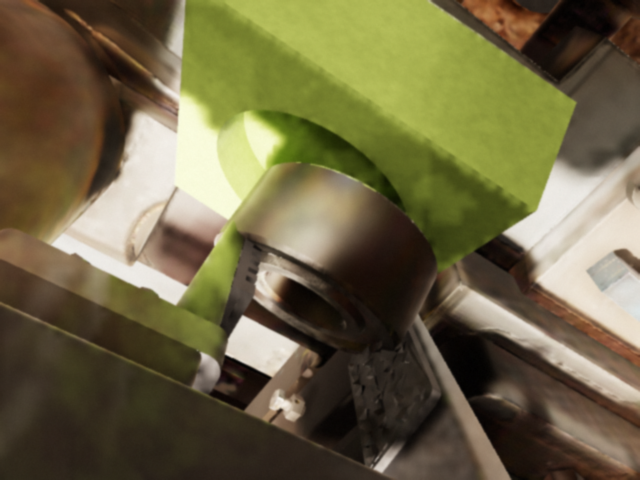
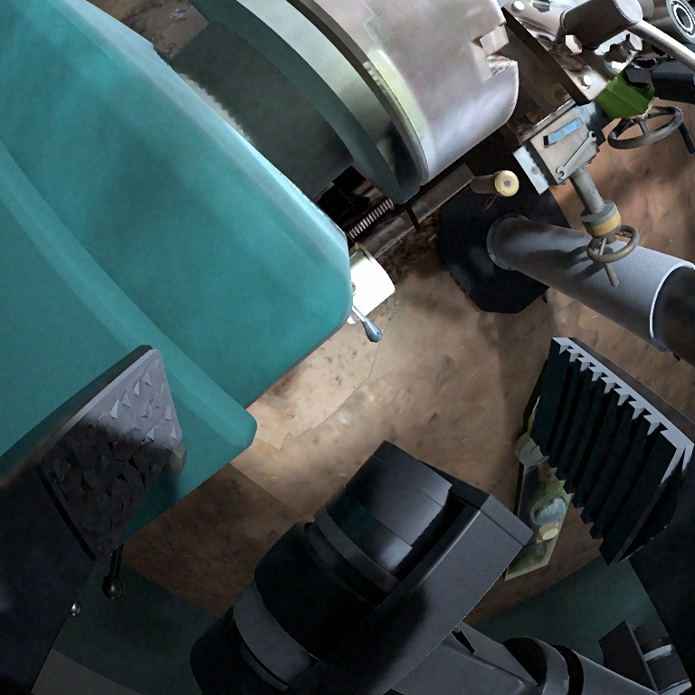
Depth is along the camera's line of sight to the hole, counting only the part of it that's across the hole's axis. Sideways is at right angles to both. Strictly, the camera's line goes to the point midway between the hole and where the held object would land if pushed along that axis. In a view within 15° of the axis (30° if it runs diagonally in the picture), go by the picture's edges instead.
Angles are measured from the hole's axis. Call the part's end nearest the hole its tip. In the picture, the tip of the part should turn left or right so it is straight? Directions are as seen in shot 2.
left

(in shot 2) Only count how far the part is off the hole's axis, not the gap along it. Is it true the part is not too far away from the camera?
Yes

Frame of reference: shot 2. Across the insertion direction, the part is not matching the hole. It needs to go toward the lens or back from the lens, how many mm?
Back from the lens, 12.6 mm.
